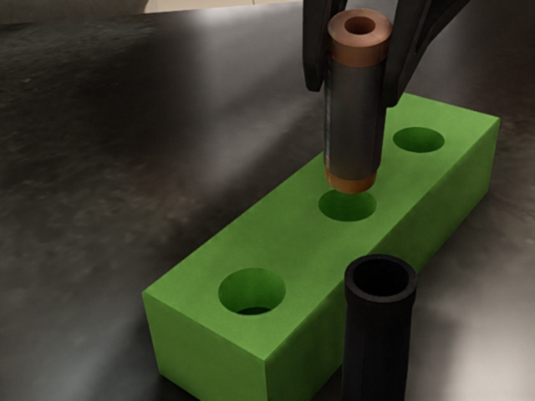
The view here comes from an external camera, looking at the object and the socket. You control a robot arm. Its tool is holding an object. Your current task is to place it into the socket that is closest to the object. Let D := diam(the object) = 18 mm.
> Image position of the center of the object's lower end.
[350, 175]
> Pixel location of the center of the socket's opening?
[347, 204]
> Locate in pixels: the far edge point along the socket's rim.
[347, 187]
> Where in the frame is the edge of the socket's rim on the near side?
[346, 221]
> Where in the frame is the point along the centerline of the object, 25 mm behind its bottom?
[354, 118]
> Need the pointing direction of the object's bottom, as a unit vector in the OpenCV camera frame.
[0.06, 0.64, 0.77]
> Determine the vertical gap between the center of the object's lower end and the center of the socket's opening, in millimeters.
13.0
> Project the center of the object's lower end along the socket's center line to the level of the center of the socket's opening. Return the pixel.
[349, 208]
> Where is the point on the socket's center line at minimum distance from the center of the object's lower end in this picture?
[348, 171]
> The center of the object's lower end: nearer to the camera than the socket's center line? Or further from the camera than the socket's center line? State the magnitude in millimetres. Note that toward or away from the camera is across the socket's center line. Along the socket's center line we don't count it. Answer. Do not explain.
2.2 mm nearer
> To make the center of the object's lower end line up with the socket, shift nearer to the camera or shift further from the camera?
Further
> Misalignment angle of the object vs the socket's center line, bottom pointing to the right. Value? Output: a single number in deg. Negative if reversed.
-1
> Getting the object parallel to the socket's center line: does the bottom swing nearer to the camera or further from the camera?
Nearer
